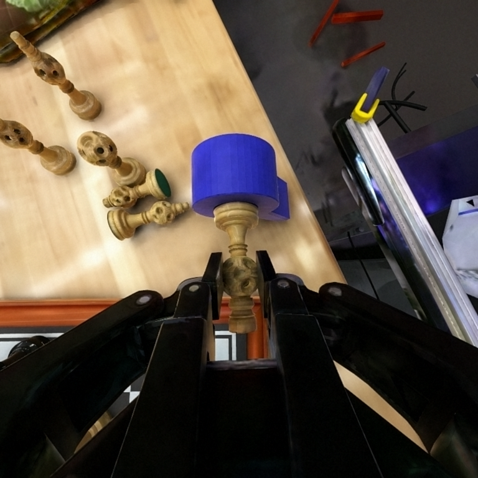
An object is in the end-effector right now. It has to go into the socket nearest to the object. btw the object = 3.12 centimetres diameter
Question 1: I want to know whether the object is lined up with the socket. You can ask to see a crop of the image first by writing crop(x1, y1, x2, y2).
crop(130, 160, 330, 360)
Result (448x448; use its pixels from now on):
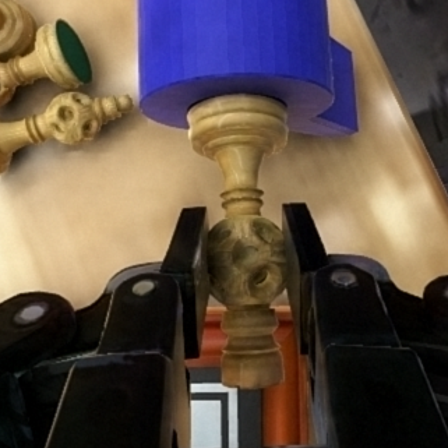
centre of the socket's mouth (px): (237, 109)
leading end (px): (237, 117)
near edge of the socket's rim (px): (236, 93)
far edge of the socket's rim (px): (237, 122)
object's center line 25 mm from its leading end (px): (241, 195)
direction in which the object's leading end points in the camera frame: [-0.05, -0.96, 0.28]
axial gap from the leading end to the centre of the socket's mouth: 3.7 mm
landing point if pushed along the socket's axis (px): (237, 106)
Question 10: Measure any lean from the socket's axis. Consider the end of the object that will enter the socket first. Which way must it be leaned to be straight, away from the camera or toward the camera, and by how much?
Toward the camera, 9.0°
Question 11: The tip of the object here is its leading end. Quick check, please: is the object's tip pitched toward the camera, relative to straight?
No
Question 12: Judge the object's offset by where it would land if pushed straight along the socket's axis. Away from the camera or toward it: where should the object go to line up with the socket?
Away from it
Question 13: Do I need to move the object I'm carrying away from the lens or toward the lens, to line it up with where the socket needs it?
I need to move it away from the lens.
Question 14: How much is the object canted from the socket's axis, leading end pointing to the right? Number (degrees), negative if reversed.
-0.2
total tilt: 9.0 deg
